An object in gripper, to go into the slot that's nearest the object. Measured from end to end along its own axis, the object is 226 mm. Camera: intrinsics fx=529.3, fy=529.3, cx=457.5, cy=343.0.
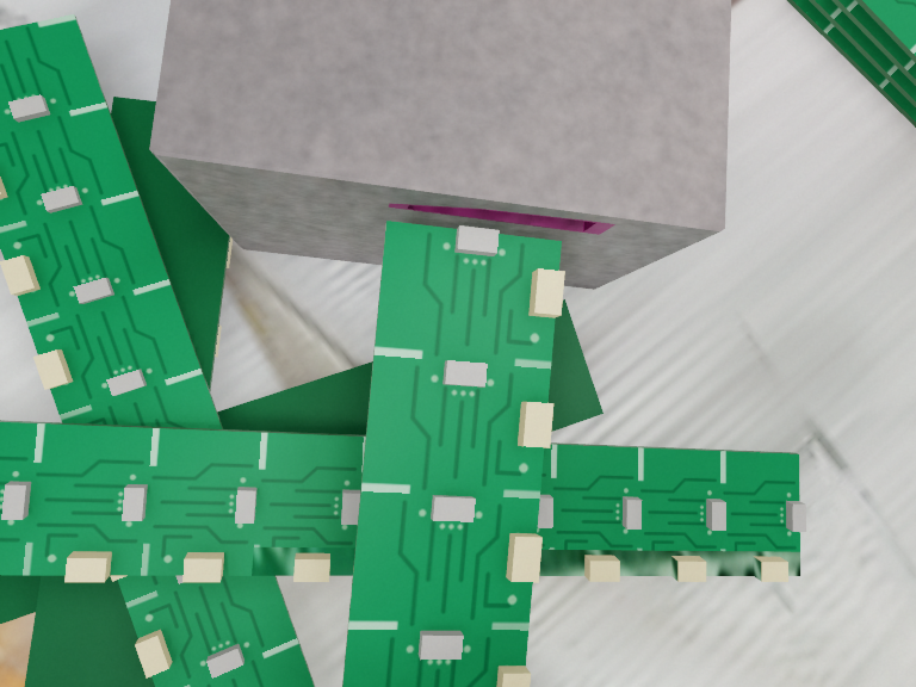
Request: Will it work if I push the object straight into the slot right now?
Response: Not yet. Tilt the object's rear end 4 deg closer to the camera, pivoting on its leading end. Shift the object 4.1 mm right. Then guide it straight in.
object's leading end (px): x=476, y=229
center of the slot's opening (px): x=501, y=215
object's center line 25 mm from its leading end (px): x=464, y=375
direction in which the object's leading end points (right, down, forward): [0.09, -1.00, 0.03]
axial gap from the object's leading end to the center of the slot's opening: 2.8 mm
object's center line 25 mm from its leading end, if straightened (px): x=465, y=375
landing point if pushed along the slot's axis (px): x=477, y=213
